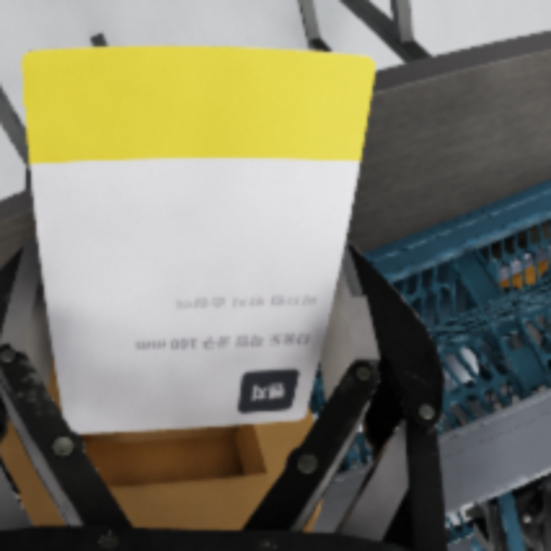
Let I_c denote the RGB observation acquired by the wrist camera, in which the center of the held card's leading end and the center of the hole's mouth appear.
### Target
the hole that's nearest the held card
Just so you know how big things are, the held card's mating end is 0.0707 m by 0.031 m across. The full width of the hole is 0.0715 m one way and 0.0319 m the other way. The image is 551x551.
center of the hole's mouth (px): (166, 444)
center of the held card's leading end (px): (182, 392)
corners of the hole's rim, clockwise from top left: (67, 412), (249, 403), (267, 474), (72, 489)
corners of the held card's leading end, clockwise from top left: (71, 364), (280, 355), (302, 421), (66, 434)
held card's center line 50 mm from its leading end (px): (187, 252)
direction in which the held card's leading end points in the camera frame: [-0.03, 0.79, 0.61]
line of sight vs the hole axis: 30°
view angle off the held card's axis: 46°
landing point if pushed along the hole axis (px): (166, 454)
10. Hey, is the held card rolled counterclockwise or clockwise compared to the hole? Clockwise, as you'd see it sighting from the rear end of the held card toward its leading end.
clockwise
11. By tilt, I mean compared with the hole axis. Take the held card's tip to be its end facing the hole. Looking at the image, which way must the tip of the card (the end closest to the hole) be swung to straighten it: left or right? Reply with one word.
left
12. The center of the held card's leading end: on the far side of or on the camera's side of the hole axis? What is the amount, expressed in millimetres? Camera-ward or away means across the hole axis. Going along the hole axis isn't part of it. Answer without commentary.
camera's side, 4 mm
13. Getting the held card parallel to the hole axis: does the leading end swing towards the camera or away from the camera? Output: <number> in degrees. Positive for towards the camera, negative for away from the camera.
-10
